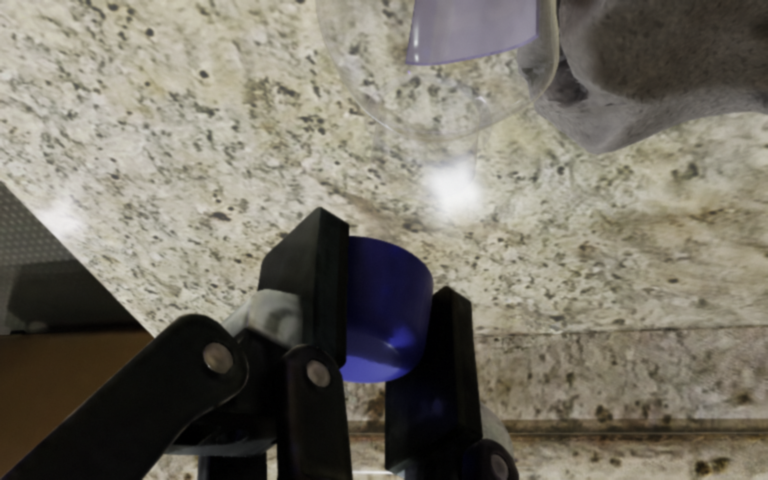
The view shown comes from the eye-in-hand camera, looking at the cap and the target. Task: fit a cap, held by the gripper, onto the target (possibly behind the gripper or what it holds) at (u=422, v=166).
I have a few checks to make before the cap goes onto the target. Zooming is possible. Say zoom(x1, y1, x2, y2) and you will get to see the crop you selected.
zoom(180, 0, 560, 380)
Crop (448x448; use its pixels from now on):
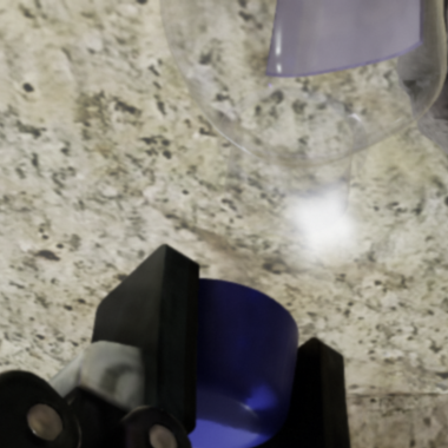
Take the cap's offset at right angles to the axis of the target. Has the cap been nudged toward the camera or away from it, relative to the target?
Away from it
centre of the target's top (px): [285, 196]
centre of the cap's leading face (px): [216, 326]
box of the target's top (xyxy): [223, 151, 349, 237]
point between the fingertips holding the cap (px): [223, 325]
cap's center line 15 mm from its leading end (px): [204, 395]
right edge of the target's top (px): [348, 205]
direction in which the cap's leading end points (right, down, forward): [0.14, -0.80, 0.59]
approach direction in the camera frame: [0.12, -0.80, 0.59]
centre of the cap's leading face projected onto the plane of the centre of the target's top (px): [236, 208]
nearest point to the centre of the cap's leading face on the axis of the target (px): [270, 316]
